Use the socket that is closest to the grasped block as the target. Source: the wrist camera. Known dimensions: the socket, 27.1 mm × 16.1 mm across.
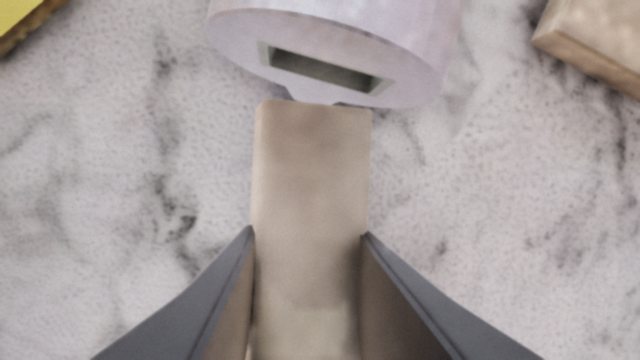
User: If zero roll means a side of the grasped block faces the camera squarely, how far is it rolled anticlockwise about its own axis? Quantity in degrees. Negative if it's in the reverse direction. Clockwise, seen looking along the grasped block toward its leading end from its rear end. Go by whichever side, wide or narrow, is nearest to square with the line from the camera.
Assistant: -15

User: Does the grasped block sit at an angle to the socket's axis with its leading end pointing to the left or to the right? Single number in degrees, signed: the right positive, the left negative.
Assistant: -12

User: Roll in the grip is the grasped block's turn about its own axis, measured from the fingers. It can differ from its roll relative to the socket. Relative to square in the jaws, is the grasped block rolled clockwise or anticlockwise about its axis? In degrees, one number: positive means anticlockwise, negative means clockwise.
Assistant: -12

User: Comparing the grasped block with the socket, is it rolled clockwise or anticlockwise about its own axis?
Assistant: Clockwise

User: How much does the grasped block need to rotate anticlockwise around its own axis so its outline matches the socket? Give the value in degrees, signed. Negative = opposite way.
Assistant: +11

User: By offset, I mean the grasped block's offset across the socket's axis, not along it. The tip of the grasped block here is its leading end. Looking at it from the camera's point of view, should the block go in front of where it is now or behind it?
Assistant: behind

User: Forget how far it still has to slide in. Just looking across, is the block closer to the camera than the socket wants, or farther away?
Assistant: closer

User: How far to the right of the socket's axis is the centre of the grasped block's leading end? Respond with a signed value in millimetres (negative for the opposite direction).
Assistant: -0.4
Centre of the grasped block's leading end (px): (312, 108)
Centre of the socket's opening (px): (323, 72)
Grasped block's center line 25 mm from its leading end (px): (307, 213)
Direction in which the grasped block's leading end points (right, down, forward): [0.05, -1.00, 0.01]
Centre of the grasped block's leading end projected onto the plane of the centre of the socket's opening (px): (322, 69)
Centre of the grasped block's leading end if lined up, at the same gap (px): (313, 110)
